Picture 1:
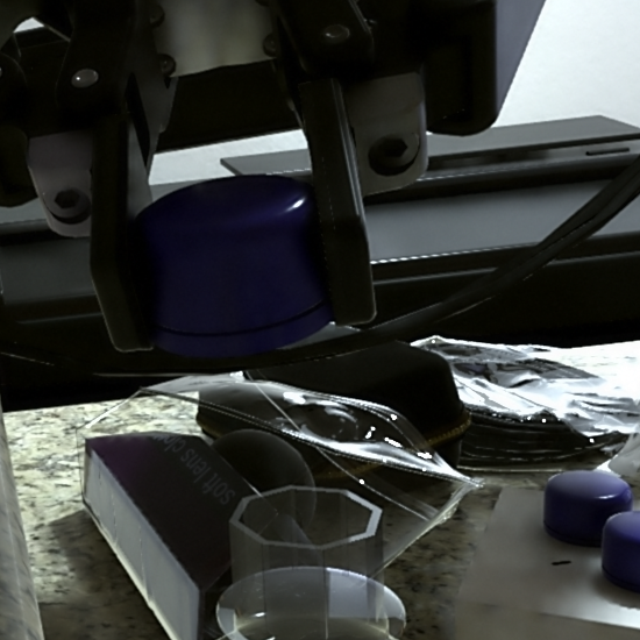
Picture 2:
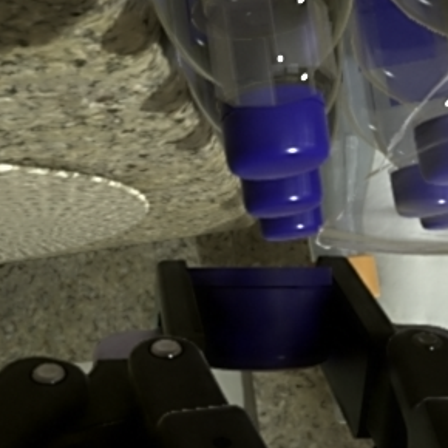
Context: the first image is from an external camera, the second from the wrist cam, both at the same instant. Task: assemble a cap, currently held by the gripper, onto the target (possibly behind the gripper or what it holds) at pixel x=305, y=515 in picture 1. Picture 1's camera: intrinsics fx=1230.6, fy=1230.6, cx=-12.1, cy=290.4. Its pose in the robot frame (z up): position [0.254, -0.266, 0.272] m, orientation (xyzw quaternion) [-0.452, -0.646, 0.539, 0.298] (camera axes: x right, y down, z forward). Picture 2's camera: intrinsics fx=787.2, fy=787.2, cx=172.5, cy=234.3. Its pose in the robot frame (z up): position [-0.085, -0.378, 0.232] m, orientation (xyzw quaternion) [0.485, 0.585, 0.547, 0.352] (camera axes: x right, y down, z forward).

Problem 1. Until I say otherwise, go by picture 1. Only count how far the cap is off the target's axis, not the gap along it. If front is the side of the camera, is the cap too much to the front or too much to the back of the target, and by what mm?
Too much to the front, 3.8 mm.
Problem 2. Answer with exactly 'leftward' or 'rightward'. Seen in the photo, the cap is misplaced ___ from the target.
leftward
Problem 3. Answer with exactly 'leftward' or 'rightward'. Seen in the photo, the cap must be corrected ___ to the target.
rightward
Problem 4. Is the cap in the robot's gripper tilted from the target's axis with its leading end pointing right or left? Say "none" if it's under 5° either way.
right
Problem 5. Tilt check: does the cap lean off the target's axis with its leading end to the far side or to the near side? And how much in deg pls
far side, 6.9°
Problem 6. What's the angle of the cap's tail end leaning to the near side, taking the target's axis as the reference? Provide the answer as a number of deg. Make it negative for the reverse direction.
6.9
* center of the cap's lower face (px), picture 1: [242, 315]
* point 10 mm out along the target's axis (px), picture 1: [303, 461]
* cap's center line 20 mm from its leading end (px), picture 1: [221, 199]
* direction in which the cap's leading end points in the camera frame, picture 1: [0.23, 0.92, 0.33]
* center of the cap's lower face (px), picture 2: [256, 267]
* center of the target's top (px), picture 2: [276, 87]
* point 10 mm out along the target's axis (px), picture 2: [283, 133]
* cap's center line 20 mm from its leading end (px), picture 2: [257, 364]
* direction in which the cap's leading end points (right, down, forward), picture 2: [0.00, -1.00, 0.04]
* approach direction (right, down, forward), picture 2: [-0.12, -0.98, 0.15]
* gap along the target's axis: 0.0369 m
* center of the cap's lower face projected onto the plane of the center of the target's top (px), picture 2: [233, 97]
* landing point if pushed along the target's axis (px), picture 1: [253, 525]
